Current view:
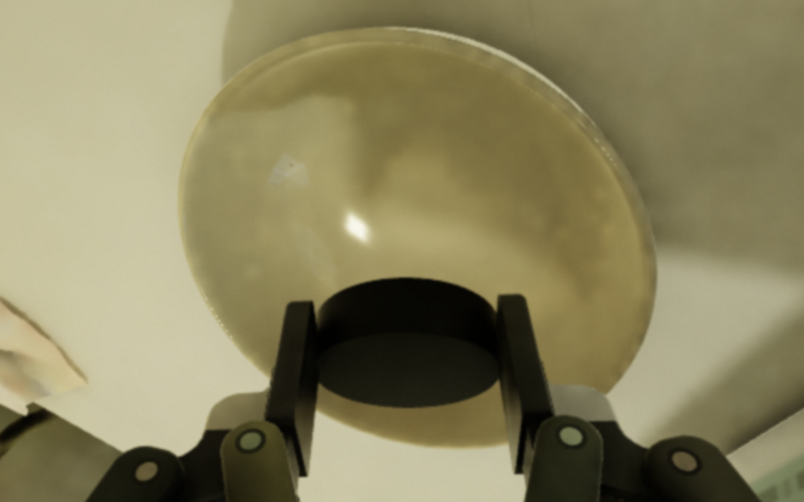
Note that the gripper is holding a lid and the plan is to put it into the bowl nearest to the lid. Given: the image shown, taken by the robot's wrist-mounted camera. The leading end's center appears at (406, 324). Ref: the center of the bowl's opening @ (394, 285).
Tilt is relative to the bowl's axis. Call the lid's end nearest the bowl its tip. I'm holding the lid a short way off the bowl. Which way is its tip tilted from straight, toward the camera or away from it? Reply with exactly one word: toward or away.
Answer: toward
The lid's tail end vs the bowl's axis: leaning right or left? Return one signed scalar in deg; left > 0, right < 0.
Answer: -19
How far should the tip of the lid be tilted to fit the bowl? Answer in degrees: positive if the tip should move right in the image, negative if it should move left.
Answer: +19°
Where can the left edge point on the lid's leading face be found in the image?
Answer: (316, 315)
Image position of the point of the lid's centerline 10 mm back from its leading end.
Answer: (405, 358)
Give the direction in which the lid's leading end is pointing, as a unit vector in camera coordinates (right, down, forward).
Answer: [0.03, -0.86, 0.51]
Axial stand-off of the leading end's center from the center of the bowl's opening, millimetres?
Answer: 14 mm
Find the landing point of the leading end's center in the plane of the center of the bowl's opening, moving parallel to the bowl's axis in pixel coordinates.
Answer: (418, 293)
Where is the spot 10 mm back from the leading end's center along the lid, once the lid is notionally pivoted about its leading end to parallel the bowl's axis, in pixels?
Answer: (396, 349)
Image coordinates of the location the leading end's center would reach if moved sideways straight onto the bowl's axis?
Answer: (380, 315)
